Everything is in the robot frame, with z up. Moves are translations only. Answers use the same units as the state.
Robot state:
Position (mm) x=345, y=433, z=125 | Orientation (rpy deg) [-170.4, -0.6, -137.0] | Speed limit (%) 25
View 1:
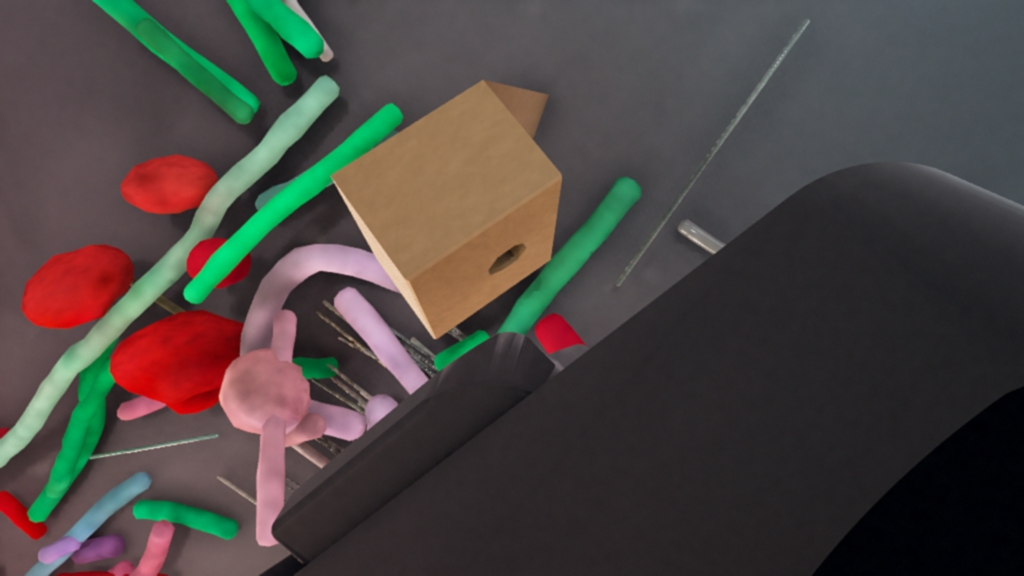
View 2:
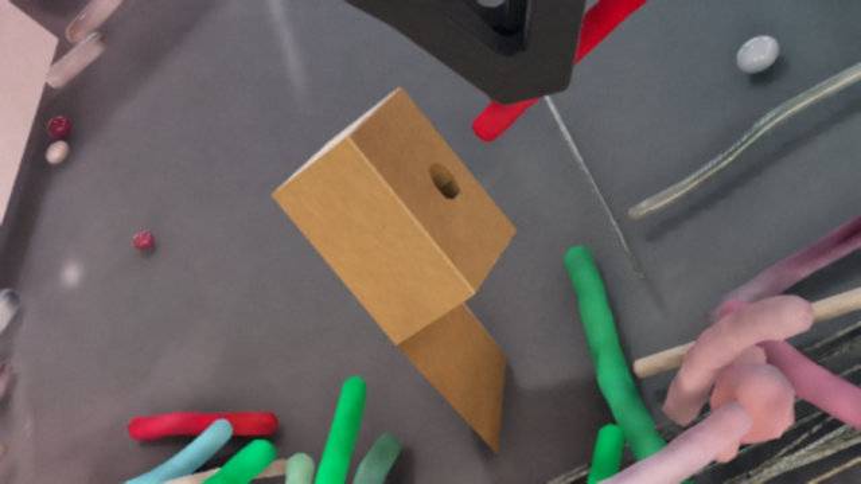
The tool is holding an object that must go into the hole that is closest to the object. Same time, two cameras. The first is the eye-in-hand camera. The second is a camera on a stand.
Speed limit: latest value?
25%

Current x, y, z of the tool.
x=345, y=433, z=125
